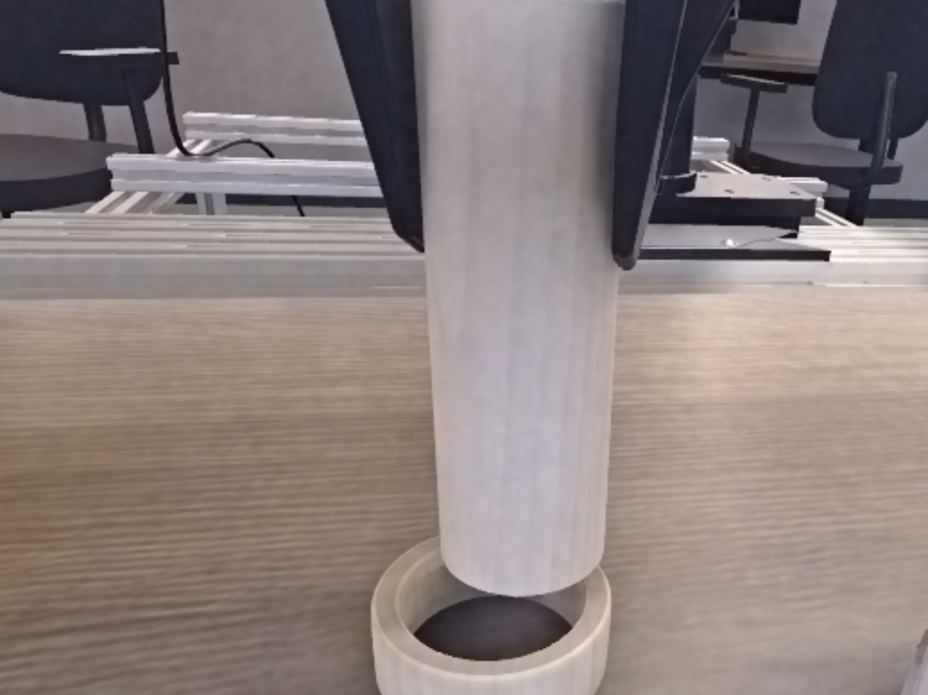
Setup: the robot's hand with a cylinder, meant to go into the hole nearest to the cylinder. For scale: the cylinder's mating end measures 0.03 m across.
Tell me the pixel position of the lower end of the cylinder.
(523, 544)

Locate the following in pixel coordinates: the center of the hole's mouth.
(494, 590)

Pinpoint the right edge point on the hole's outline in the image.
(588, 589)

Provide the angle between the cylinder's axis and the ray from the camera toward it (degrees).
54°

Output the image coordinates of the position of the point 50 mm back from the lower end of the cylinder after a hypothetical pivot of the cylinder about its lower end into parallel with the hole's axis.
(530, 286)

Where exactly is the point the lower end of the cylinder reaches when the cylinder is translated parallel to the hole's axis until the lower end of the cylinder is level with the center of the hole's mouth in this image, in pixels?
(523, 562)

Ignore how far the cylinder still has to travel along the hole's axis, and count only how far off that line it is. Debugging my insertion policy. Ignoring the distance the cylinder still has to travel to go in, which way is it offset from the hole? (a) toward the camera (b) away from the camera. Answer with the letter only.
b

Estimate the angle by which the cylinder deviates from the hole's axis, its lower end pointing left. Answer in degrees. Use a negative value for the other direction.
-1
